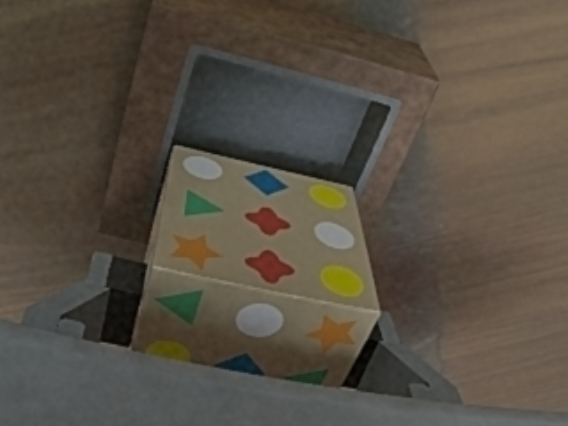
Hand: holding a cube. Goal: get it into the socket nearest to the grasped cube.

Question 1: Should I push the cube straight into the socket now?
Not yet. Shift the cube 8 mm right and 25 mm towards the camera. Then slide it straight in.

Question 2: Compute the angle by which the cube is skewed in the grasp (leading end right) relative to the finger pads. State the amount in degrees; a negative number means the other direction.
0

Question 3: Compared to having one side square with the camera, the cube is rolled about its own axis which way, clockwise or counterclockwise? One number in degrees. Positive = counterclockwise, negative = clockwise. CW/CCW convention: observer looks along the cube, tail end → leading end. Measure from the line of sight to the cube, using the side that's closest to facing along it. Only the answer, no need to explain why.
-15
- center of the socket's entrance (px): (266, 164)
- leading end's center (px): (240, 237)
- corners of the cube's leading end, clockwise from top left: (173, 143), (353, 185), (297, 314), (139, 281)
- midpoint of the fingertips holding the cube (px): (238, 301)
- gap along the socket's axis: 2 mm
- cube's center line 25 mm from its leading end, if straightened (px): (241, 292)
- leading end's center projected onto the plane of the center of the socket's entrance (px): (240, 233)
